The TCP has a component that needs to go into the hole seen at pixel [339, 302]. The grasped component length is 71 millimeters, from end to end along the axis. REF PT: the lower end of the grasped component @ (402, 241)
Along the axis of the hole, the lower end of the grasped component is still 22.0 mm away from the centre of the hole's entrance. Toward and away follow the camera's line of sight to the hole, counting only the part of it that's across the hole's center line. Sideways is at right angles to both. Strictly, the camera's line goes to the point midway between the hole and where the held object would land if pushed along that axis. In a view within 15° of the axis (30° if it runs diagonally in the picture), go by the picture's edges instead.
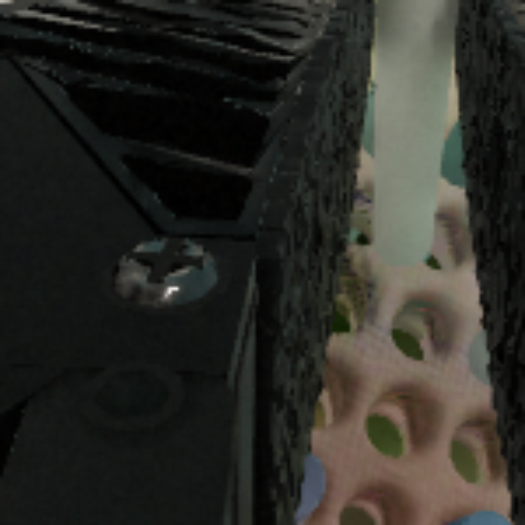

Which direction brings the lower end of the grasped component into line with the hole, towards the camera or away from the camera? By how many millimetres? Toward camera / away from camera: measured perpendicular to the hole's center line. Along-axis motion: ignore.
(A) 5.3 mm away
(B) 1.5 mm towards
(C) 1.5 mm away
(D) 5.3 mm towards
D
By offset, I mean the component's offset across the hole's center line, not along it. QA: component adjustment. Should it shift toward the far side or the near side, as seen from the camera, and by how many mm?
Near side, 5.3 mm
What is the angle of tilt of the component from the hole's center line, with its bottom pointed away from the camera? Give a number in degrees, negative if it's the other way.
-4.8
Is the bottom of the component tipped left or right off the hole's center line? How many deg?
12.1° right
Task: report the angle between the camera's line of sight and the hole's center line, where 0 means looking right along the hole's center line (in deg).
15.5
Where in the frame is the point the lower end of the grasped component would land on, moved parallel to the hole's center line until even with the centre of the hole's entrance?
(376, 283)
